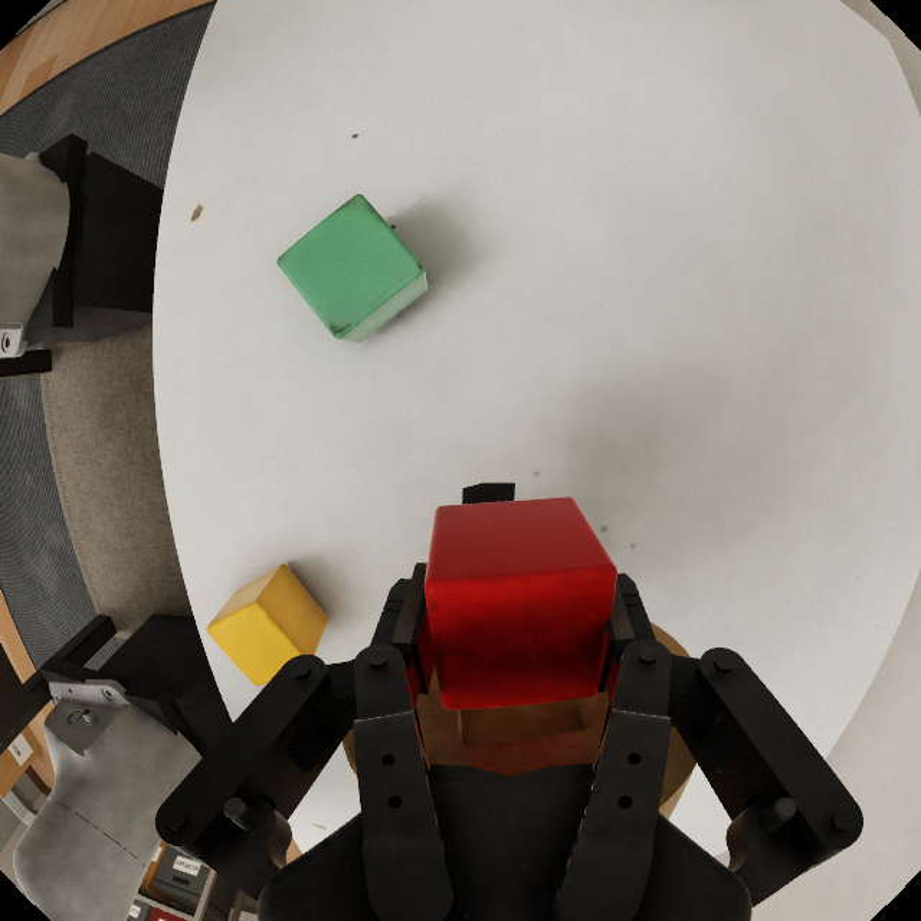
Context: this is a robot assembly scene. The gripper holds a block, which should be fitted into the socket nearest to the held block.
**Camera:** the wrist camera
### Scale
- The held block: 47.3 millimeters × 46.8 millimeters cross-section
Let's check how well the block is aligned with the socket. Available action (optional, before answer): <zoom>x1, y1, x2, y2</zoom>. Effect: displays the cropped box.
<zoom>350, 450, 730, 830</zoom>
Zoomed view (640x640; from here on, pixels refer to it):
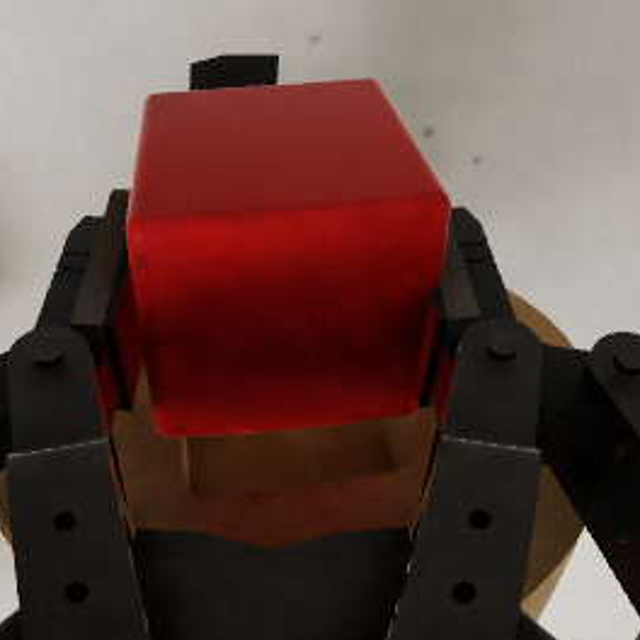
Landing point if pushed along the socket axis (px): [278, 399]
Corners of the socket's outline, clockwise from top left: [176, 339], [377, 315], [442, 459], [184, 498]
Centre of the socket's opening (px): [295, 398]

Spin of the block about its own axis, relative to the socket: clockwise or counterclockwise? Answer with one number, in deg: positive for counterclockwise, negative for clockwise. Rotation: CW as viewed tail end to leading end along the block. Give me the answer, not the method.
-3

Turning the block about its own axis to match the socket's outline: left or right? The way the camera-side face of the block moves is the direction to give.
Right
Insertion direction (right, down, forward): [0.08, 0.97, 0.23]
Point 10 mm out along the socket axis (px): [296, 363]

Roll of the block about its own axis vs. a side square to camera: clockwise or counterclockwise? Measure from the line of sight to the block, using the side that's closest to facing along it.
Counterclockwise

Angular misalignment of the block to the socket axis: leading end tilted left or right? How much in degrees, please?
Left, 1°
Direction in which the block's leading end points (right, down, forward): [0.07, 0.95, 0.30]
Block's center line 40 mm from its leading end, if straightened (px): [273, 168]
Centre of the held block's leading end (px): [278, 346]

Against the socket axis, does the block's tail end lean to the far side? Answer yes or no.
No

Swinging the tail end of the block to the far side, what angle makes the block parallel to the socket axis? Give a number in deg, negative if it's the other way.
4

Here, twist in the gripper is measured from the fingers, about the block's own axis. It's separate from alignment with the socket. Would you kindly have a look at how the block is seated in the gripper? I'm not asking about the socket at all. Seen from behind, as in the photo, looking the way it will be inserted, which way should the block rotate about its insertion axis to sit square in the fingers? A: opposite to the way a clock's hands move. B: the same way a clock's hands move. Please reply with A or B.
B

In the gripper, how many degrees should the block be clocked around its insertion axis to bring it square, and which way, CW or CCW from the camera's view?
5° CW
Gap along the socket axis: 0.0152 m

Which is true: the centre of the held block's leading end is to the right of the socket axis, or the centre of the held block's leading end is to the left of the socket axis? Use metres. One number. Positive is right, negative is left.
-0.0036

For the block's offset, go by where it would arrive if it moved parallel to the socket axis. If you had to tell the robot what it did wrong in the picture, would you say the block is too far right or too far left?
I'd say it's too far left.
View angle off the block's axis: 46°
